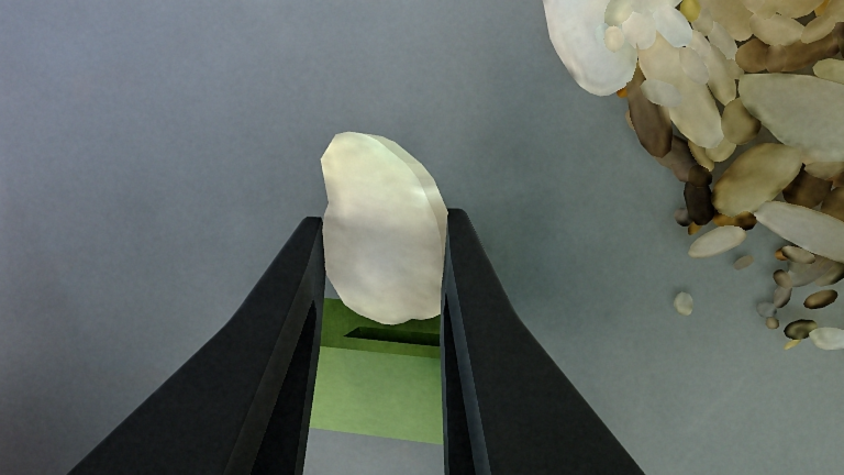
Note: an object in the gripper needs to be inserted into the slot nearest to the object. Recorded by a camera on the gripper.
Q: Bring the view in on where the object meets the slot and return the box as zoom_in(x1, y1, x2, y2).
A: zoom_in(200, 50, 540, 390)
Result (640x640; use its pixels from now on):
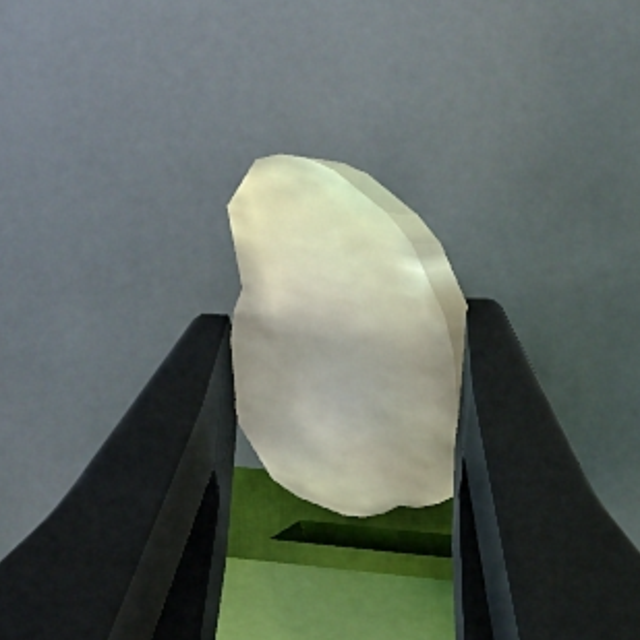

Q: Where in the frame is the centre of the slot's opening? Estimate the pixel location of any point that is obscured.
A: (388, 540)

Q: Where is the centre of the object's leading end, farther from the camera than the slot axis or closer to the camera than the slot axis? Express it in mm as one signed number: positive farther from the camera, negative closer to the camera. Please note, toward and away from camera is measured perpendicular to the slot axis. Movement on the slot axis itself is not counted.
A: 2.9

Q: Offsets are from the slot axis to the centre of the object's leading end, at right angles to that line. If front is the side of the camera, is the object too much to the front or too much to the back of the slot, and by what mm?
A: Too much to the back, 2.9 mm.

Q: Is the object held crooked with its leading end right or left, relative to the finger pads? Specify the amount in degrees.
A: Right, 7°

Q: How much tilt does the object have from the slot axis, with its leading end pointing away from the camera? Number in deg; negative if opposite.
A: 1

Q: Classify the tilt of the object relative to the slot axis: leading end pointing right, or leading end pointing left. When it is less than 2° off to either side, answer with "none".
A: none

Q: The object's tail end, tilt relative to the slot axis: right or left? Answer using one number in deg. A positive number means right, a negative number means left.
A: 0

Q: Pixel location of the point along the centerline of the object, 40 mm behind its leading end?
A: (325, 227)

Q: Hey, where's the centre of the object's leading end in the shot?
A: (369, 512)

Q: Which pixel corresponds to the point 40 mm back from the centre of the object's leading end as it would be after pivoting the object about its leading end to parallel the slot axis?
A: (323, 222)

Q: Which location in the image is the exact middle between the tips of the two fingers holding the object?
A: (347, 347)

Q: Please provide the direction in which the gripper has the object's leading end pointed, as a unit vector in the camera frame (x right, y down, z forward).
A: [0.07, 0.72, 0.69]

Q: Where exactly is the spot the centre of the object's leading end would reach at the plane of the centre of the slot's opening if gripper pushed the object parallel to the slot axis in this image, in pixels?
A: (371, 522)
